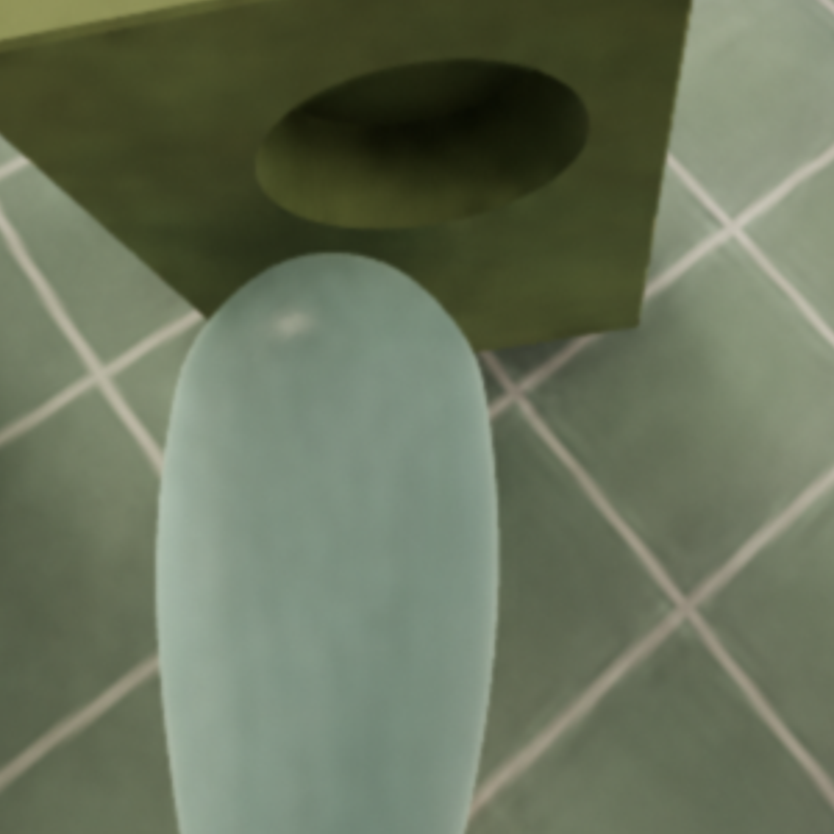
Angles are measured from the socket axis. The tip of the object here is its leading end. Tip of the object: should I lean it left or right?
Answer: Left.

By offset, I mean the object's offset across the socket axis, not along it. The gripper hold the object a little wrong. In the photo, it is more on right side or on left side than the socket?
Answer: Left side

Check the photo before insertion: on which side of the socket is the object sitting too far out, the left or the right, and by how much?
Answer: The left, 9.1 mm

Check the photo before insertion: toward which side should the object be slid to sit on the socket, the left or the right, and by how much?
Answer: The right, 9.1 mm

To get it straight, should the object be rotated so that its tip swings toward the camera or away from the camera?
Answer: Away from the camera

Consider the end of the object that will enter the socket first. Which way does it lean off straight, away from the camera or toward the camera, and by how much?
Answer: Toward the camera, 5°

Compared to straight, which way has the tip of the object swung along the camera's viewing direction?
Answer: Toward the camera

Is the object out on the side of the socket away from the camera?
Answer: Yes
